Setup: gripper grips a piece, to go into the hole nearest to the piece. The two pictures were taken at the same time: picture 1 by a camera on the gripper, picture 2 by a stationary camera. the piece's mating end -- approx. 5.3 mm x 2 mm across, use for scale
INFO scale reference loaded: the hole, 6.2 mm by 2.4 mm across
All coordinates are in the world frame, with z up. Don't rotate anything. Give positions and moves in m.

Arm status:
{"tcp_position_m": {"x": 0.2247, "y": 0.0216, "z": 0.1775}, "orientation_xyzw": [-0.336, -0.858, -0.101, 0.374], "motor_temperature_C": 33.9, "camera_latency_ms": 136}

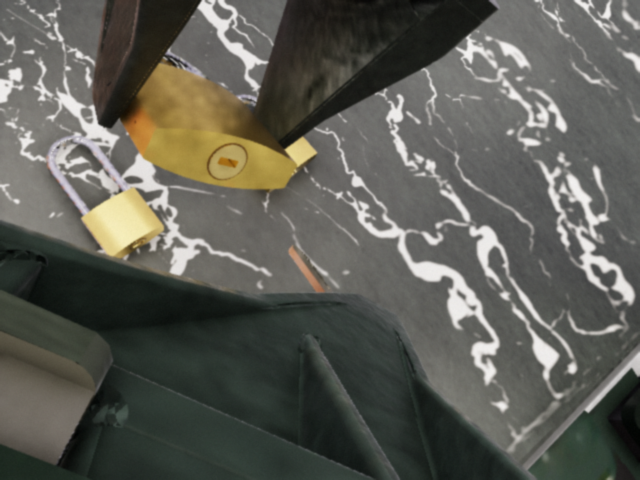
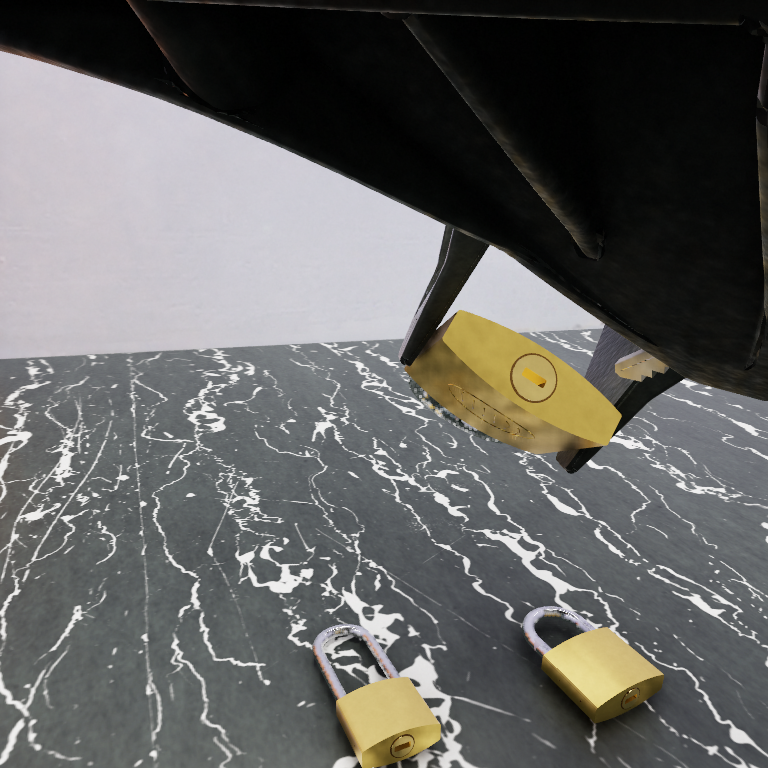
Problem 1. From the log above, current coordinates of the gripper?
{"x": 0.2247, "y": 0.0216, "z": 0.1775}

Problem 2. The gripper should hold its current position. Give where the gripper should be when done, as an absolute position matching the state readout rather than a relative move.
{"x": 0.2247, "y": 0.0216, "z": 0.1775}
